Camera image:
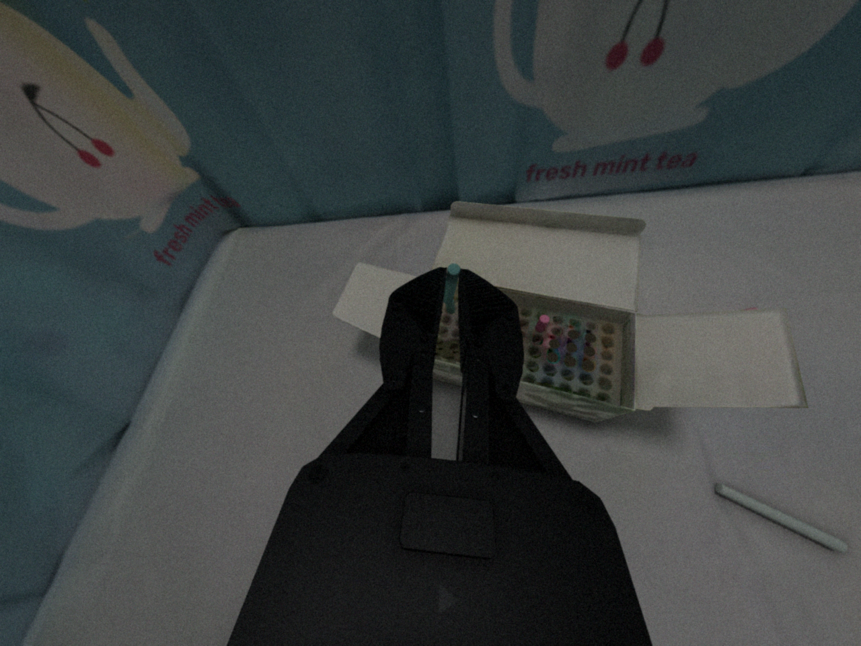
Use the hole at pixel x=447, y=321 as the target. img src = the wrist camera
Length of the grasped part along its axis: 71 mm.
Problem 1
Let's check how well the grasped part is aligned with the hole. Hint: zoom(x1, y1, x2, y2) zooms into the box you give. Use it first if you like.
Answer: zoom(390, 260, 490, 360)
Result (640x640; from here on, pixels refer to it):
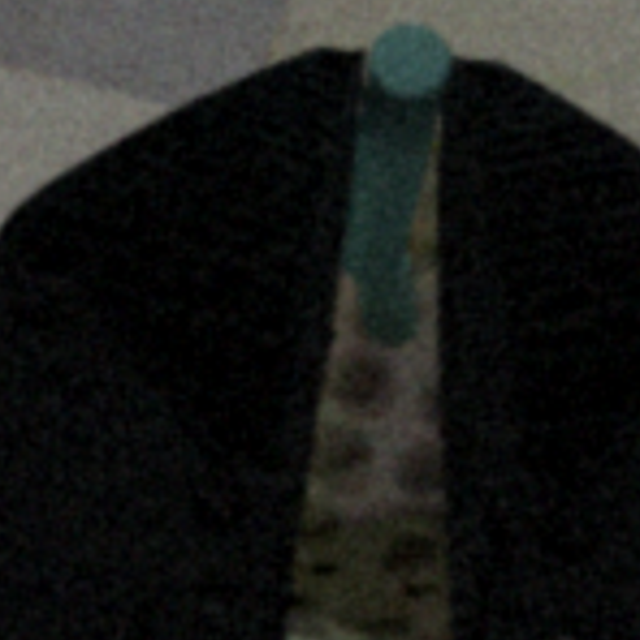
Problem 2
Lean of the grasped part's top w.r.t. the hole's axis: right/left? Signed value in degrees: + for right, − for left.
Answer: +5
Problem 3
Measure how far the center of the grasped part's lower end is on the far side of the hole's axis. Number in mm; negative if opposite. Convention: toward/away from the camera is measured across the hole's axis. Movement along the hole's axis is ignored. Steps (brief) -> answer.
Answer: Lower end at (371, 254), hole at (369, 393)
Gap along the axis ≈ 27.6 mm
Pushed straight in, it lands at (389, 348)
Its miss has a component of 40.4 px away from the camera
Scale that way ≈ 5.98 px/mm
Offset = 40.4 / 5.98 = 6.8 mm
So: +6.8
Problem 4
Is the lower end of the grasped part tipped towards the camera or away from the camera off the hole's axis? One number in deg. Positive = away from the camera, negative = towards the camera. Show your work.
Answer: Lower end at (371, 254)
50 mm back along its center line: (396, 131)
If it were straight, that would be at (329, 24)
The difference has a component of 105.2 px towards the camera
At about 7.46 px/mm, that's 105.2 / 7.46 = 14.1 mm
Its top leans asin(14.1 / 50) = 16° that way, so its lower end points away from the camera
So: +16
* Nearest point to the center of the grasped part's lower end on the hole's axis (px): (350, 303)
